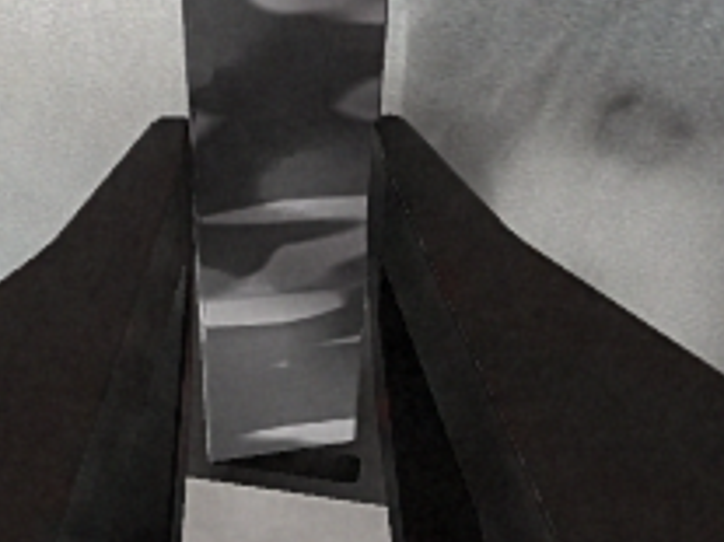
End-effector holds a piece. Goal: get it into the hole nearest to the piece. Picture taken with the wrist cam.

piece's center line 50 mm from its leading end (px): [284, 182]
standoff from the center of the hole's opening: 1.5 mm
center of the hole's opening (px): [284, 459]

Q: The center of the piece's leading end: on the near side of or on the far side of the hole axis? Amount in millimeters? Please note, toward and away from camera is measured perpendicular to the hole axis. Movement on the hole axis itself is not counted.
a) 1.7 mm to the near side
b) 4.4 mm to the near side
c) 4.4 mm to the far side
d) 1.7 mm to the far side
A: d

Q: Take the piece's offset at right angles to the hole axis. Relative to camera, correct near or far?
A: Near
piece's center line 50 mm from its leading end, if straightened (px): [288, 126]

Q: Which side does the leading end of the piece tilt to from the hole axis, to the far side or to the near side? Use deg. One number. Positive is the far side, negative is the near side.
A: +9

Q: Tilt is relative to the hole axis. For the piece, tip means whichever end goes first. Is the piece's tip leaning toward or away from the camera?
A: It's leaning away from the camera.
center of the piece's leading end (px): [281, 440]

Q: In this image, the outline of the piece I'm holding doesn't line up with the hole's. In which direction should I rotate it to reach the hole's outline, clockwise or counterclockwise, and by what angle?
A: Clockwise, 20°.

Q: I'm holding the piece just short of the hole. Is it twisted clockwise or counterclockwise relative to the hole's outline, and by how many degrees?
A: Counterclockwise, 20 degrees.
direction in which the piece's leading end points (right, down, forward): [-0.09, 0.62, 0.78]

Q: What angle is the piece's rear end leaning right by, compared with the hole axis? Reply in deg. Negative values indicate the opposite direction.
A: 0

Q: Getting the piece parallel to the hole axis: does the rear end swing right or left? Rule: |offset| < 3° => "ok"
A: ok
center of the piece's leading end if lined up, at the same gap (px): [284, 451]
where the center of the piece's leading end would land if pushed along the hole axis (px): [281, 448]

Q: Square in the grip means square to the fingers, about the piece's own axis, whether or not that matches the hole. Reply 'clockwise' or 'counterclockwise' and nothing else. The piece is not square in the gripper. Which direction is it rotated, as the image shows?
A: counterclockwise

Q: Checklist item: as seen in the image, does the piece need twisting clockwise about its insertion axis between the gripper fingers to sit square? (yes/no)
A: Yes
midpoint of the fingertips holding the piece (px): [280, 170]
